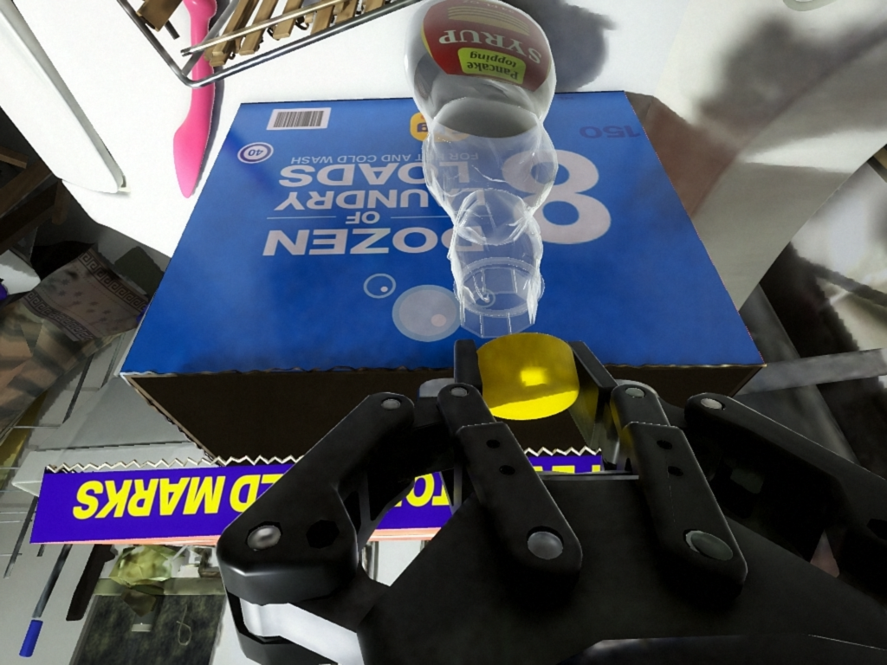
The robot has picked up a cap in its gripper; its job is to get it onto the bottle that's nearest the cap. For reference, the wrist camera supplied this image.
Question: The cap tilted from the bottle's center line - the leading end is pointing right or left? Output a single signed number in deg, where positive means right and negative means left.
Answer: -1
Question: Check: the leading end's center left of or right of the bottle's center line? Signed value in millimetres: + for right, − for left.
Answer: 7
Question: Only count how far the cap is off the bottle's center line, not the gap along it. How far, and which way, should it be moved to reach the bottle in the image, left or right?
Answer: 7 mm left
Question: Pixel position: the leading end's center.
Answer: (521, 360)
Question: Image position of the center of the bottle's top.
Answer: (498, 316)
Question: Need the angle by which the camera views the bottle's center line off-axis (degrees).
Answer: 52
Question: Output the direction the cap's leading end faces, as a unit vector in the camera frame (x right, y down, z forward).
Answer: [-0.02, -0.81, 0.58]
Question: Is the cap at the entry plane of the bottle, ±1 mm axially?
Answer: no
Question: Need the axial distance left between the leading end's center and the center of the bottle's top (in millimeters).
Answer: 20
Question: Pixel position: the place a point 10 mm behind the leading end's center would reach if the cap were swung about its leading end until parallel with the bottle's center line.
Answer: (524, 384)
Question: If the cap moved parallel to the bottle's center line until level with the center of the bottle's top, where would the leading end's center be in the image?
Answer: (516, 315)
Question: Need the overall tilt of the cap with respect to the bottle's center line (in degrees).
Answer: 1
